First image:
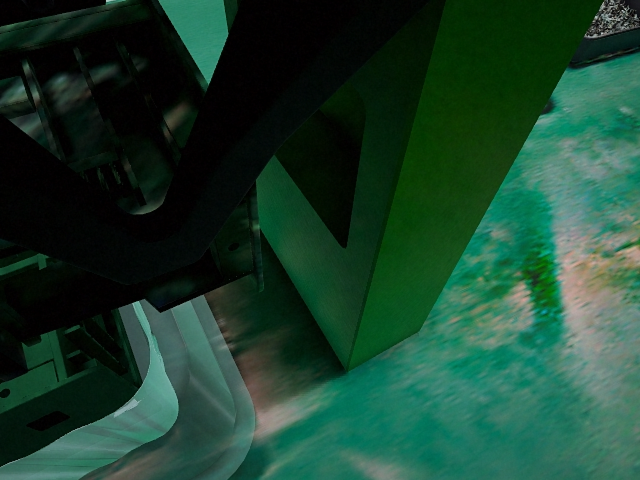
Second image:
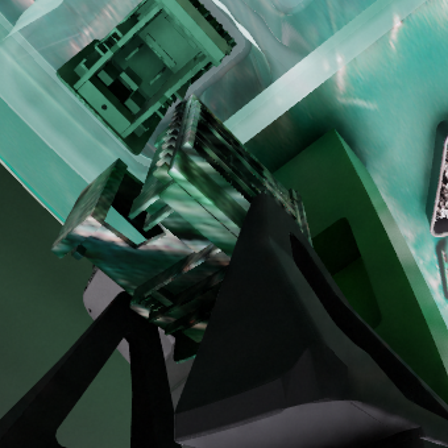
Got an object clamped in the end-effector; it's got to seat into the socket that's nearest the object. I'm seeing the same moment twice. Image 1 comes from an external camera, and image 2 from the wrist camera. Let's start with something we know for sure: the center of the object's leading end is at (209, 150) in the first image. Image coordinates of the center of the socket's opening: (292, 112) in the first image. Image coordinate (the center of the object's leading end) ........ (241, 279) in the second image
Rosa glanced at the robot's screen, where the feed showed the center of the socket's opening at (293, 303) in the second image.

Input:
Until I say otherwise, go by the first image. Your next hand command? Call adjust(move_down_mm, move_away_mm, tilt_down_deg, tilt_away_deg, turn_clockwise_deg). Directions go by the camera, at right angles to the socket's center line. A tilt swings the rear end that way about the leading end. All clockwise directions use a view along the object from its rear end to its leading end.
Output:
adjust(-1.7, 4.8, 2, 1, -1)
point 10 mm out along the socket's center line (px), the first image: (257, 124)
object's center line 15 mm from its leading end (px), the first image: (147, 170)
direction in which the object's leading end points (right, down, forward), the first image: [0.87, -0.37, 0.32]
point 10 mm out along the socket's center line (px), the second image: (277, 290)
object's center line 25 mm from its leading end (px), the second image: (191, 238)
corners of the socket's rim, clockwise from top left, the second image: (232, 287), (346, 214), (384, 322), (229, 396)
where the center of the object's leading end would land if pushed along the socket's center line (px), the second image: (284, 313)
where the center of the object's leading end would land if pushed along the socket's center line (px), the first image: (300, 116)

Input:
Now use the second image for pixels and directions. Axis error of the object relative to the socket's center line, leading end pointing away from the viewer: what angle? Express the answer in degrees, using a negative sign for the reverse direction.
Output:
2

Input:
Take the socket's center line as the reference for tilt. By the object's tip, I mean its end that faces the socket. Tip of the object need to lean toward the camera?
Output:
Yes
